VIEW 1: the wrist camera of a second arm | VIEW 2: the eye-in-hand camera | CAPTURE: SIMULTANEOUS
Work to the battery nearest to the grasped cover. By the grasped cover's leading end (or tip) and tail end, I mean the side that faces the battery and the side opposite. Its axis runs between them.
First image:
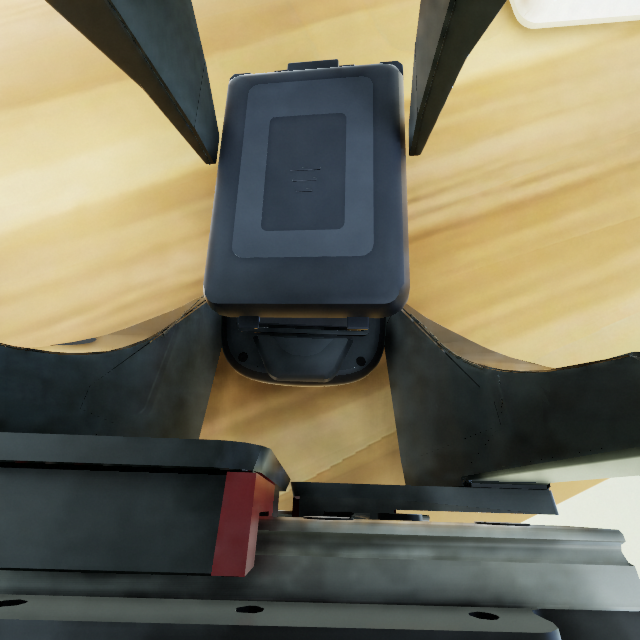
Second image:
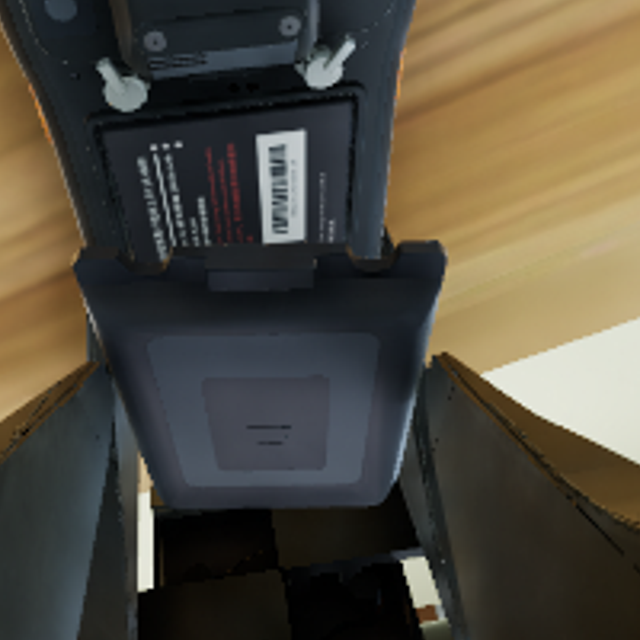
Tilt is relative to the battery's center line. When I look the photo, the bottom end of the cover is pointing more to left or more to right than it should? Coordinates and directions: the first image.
right

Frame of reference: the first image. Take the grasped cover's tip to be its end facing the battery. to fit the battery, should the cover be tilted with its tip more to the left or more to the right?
left

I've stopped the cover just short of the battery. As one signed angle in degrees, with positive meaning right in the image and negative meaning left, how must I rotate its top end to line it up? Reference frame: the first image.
8°
